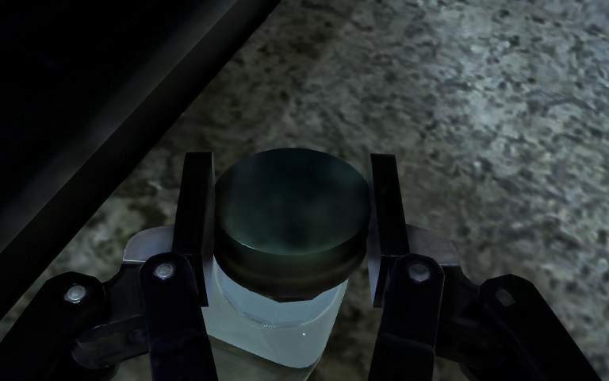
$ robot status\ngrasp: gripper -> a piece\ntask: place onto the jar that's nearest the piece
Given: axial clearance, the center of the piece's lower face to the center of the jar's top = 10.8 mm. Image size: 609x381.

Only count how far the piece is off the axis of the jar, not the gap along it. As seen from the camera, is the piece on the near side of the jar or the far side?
near
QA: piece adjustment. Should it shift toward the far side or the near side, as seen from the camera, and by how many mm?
Far side, 3.0 mm
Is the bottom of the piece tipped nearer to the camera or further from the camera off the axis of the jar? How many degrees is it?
9° nearer
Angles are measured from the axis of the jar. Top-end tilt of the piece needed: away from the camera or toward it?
The top end needs tilting 9° toward the camera.
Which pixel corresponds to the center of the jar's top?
[284, 248]
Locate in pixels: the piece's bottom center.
[290, 237]
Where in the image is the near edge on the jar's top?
[266, 303]
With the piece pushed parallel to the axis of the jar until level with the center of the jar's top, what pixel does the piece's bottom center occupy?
[283, 257]
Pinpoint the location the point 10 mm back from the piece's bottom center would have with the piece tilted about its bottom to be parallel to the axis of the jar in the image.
[296, 216]
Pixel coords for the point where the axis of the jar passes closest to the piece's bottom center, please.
[291, 228]
